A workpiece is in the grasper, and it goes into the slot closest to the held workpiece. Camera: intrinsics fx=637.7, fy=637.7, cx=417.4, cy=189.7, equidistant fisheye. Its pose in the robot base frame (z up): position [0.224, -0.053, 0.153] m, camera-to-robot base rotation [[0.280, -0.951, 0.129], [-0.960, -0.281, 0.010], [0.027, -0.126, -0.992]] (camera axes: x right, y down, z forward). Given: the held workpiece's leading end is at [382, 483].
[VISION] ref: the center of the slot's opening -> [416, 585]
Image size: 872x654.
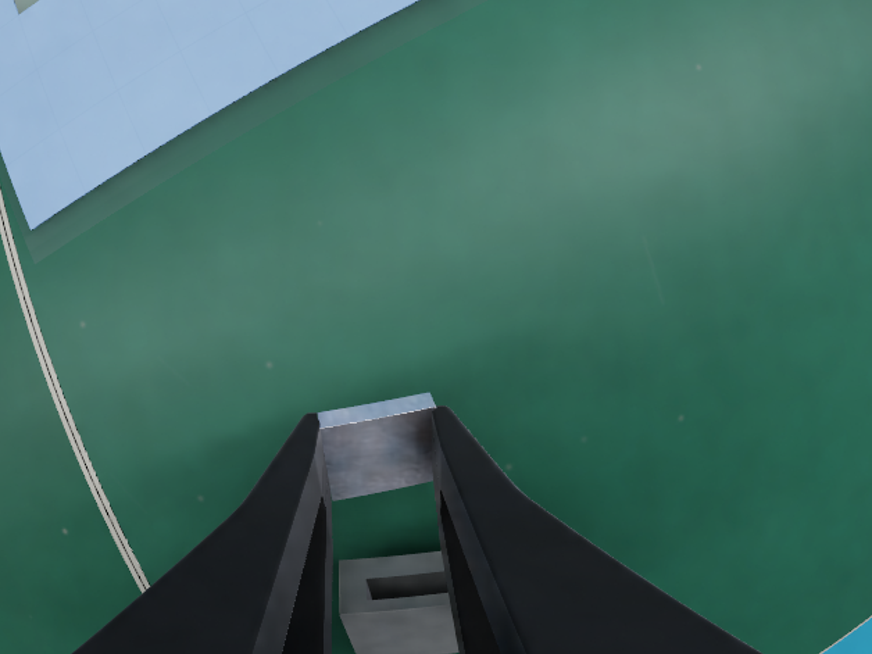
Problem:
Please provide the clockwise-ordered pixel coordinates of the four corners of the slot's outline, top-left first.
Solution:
[365, 578], [464, 568], [467, 590], [366, 600]
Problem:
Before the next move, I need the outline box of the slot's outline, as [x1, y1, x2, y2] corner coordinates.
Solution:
[365, 568, 467, 600]
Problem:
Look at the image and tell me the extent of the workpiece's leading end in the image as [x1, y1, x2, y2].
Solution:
[328, 465, 436, 501]
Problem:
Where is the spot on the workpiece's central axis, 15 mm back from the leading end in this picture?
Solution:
[377, 429]
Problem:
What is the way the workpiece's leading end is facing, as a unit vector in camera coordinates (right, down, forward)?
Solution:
[0.02, 0.91, 0.42]
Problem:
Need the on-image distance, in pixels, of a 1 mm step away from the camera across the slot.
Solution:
3.8
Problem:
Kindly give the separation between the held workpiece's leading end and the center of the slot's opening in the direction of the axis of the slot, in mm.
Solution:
32 mm
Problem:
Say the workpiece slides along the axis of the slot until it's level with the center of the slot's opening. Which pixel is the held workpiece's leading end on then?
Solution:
[399, 565]
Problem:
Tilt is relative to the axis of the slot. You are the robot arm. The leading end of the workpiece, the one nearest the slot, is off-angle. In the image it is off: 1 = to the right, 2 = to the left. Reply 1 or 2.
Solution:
2
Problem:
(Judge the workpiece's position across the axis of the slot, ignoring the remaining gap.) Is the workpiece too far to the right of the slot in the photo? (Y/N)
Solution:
N
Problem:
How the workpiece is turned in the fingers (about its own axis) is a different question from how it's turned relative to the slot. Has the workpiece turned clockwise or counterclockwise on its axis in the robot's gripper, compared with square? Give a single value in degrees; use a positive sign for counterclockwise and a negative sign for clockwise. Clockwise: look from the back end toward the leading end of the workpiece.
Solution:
10.5
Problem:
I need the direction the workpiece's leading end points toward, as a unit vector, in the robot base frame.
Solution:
[-0.81, -0.27, -0.53]
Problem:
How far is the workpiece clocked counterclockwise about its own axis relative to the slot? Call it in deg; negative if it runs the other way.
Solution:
10.6
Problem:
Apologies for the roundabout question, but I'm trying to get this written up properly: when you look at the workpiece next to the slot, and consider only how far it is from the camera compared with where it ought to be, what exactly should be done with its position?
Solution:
Move it closer to the camera
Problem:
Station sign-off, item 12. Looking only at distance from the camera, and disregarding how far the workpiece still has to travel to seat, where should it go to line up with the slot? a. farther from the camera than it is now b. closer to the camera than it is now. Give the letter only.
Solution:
b
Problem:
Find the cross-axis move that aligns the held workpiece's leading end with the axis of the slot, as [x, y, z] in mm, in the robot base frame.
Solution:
[-1.7, -4.2, 4.8]
